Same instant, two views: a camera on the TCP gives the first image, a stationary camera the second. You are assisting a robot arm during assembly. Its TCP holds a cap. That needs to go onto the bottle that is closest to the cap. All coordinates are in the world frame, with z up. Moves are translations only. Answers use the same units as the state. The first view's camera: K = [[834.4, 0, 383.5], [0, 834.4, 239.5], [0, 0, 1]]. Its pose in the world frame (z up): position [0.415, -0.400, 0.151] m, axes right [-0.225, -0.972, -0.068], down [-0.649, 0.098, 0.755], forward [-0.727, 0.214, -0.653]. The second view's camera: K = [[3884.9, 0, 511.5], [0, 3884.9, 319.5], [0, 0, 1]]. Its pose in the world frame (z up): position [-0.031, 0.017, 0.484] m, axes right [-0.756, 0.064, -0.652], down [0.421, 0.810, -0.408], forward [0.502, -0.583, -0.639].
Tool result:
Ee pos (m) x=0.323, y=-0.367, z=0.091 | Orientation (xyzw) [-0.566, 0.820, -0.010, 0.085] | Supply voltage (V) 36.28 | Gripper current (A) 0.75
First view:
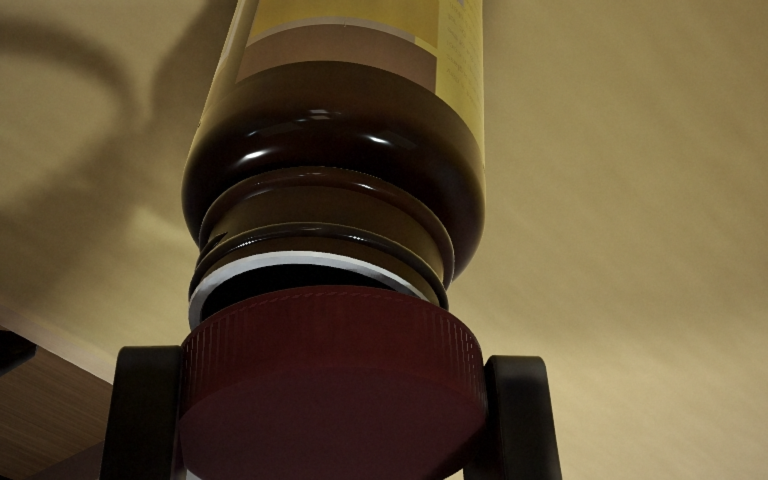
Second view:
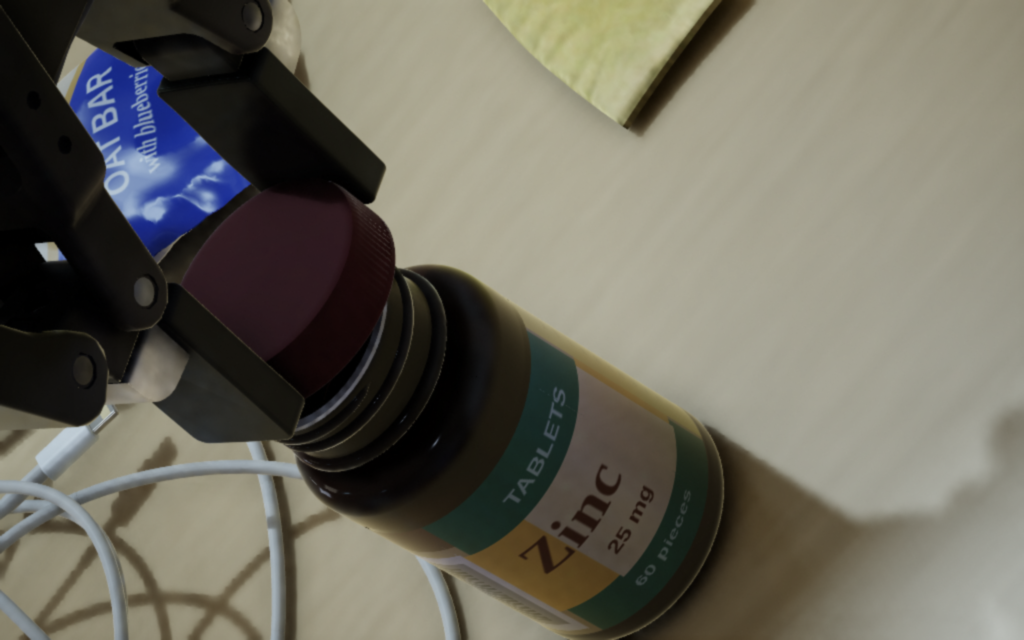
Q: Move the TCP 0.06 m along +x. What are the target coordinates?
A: x=0.383, y=-0.367, z=0.091

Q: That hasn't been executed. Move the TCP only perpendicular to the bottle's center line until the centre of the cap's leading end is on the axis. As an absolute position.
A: x=0.325, y=-0.365, z=0.091
